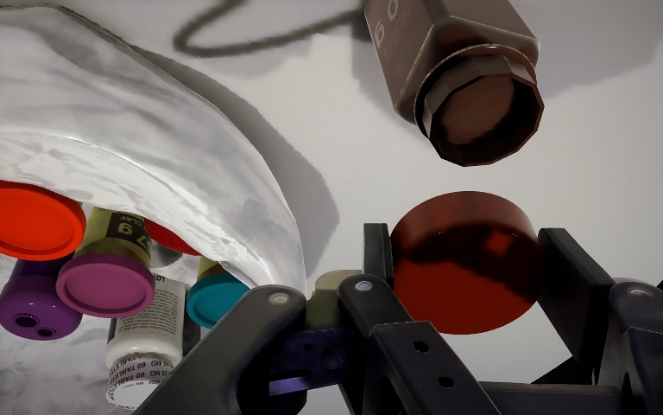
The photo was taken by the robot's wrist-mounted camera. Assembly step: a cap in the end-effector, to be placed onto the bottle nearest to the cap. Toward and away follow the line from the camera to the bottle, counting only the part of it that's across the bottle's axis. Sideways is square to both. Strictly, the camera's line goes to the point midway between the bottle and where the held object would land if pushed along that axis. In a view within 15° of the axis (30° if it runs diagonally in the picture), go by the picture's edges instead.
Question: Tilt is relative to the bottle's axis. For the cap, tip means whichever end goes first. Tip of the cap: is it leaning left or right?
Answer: Right.
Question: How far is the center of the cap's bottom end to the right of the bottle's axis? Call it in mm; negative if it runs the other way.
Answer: -22
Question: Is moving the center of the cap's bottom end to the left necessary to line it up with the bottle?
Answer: No
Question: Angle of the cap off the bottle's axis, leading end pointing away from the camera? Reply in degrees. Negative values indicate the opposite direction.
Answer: 13
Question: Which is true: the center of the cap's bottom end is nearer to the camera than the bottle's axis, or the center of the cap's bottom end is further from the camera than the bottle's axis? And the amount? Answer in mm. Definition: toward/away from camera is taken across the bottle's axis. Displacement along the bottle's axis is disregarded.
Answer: Further, 9 mm
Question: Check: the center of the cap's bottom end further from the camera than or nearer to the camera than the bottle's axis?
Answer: Further
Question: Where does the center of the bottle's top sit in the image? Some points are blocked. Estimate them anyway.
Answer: (486, 123)
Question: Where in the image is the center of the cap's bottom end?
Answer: (460, 251)
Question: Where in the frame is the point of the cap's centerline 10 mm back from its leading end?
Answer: (465, 273)
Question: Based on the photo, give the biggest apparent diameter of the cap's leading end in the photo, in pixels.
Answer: 150 px
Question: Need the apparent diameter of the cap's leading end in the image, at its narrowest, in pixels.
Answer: 112 px
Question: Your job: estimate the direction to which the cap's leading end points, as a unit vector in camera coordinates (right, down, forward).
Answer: [0.05, -0.57, 0.82]
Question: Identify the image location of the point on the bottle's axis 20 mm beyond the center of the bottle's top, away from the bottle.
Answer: (505, 163)
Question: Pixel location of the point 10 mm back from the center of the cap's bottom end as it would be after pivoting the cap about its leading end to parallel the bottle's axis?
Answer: (469, 277)
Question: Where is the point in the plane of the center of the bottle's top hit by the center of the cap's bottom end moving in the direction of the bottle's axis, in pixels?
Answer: (431, 166)
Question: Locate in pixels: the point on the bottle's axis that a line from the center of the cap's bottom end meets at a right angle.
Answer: (526, 206)
